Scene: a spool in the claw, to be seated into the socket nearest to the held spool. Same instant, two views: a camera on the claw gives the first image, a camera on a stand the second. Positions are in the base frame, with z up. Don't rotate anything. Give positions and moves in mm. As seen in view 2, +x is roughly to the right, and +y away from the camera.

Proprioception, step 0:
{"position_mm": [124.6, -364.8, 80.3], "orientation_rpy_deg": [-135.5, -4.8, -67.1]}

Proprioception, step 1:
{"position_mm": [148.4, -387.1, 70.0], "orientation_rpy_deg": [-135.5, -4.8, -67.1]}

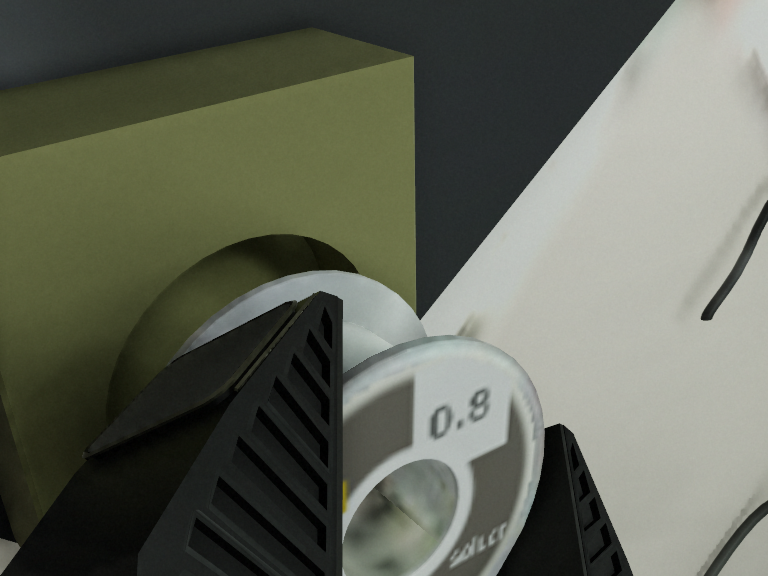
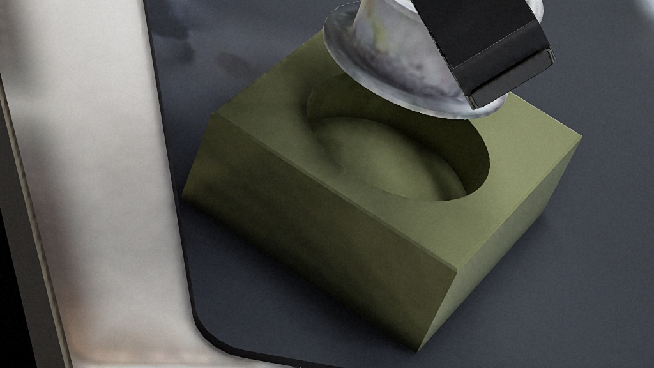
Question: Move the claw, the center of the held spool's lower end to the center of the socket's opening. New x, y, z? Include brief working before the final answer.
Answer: Now at [148.4, -387.1, 70.0]
Move by [3.6, -5.5, -22.1]
x: 148.4 + 3.6 = 152.0
y: -387.1 - 5.5 = -392.6
z: 70.0 - 22.1 = 47.9
=> [152.0, -392.6, 47.9]
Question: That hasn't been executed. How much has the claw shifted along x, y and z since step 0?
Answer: [23.8, -22.3, -10.3]
